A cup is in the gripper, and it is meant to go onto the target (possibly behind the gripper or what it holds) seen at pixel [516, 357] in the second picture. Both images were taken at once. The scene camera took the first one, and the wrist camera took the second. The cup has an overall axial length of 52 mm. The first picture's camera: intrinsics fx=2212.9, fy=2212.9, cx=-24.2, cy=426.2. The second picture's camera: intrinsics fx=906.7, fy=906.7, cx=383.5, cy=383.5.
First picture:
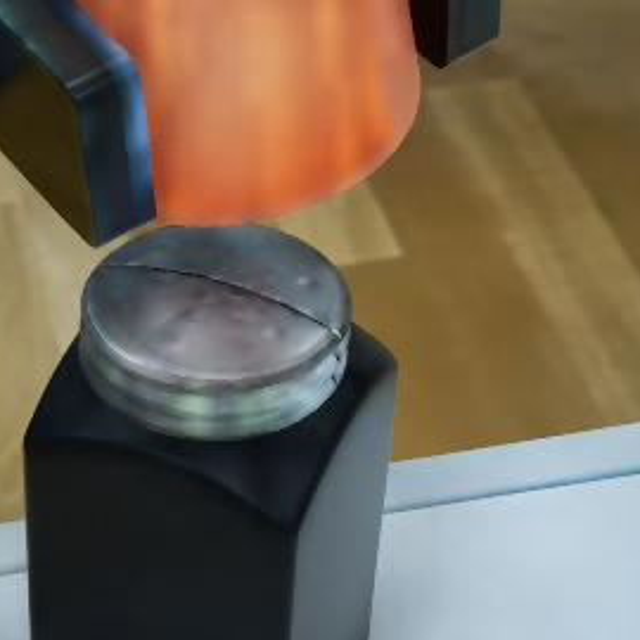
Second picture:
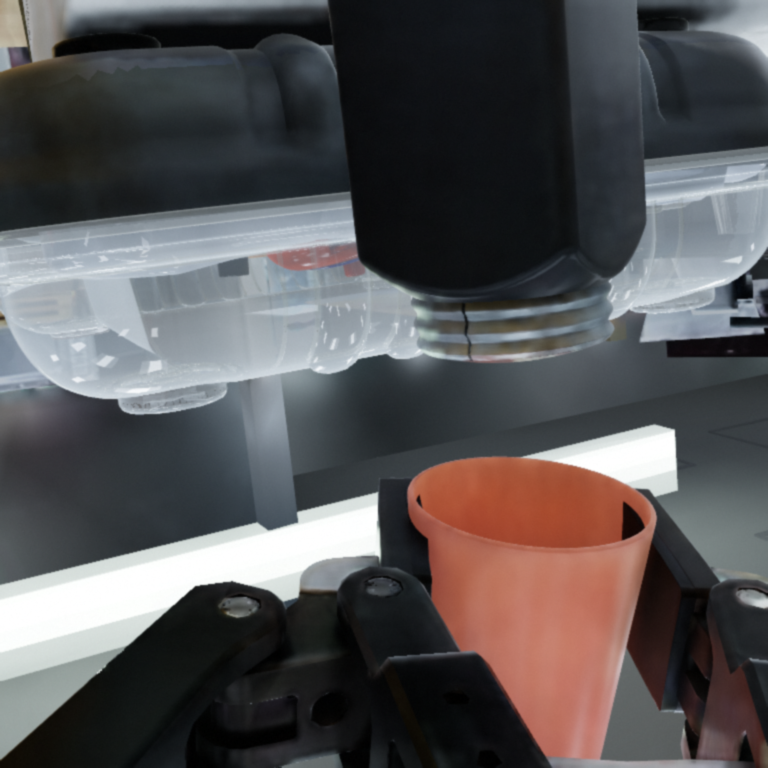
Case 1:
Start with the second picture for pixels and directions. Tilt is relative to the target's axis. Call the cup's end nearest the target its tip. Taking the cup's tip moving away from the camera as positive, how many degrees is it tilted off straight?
-2°
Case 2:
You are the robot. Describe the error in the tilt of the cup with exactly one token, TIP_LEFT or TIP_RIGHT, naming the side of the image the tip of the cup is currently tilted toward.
TIP_RIGHT
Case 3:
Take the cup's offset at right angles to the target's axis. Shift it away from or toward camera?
Toward
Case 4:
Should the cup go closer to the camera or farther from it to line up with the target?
Closer
